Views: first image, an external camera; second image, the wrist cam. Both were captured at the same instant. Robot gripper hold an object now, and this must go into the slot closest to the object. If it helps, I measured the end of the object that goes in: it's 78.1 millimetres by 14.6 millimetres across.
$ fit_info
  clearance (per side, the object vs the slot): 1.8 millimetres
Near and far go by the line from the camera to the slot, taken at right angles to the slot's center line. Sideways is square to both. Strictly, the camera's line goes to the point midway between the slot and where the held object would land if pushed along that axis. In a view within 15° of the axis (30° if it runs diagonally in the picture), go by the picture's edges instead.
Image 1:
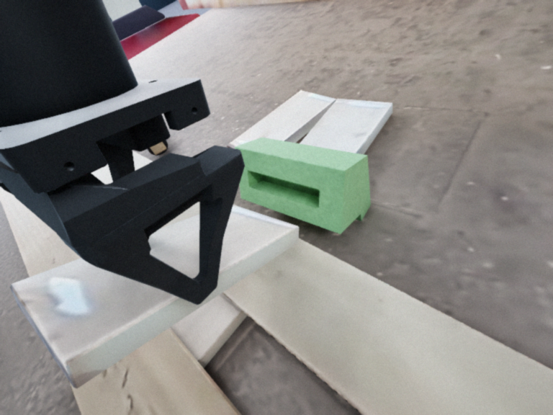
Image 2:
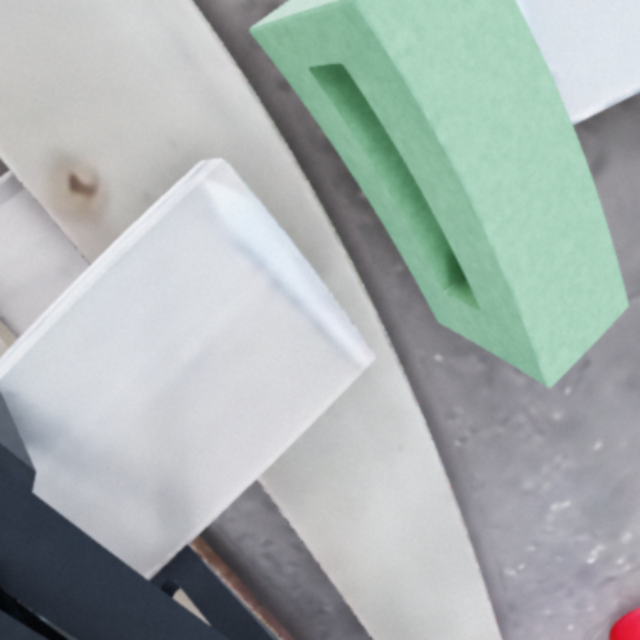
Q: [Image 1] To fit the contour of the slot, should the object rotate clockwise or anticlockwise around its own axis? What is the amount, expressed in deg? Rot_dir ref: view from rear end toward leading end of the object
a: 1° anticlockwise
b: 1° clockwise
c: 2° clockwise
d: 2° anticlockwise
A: c

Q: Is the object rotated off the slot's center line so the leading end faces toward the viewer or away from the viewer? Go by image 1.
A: Away

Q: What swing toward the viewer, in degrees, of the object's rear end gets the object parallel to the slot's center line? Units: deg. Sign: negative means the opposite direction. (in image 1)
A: -5

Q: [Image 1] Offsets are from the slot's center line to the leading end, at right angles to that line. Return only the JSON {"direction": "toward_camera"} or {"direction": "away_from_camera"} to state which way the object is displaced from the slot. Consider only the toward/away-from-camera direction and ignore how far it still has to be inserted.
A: {"direction": "away_from_camera"}

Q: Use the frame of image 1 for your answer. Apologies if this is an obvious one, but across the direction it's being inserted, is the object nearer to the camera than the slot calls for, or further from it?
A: further

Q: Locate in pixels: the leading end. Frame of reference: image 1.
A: (261, 221)

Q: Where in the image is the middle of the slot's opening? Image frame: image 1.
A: (280, 188)

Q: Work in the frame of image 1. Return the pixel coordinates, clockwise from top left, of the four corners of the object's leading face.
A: (230, 202), (299, 226), (298, 242), (230, 216)

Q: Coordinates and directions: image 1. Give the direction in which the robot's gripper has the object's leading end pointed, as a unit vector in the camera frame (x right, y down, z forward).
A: [0.62, -0.29, 0.73]

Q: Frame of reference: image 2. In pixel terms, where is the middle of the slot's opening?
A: (404, 192)

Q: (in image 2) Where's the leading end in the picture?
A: (299, 260)

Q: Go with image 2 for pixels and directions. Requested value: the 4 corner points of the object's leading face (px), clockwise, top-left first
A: (206, 157), (228, 154), (378, 357), (352, 346)

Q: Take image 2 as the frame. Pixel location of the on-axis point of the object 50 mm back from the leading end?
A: (178, 381)

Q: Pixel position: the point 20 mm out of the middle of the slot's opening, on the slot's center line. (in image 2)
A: (353, 236)

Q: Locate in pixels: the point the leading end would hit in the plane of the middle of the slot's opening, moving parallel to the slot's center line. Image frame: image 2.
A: (377, 194)

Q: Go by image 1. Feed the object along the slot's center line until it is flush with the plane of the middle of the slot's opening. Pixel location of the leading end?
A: (284, 206)

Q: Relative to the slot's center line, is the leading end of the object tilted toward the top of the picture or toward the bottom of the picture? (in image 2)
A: Up

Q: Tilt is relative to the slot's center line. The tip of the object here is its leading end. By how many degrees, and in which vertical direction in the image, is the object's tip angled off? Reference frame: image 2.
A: 4° up
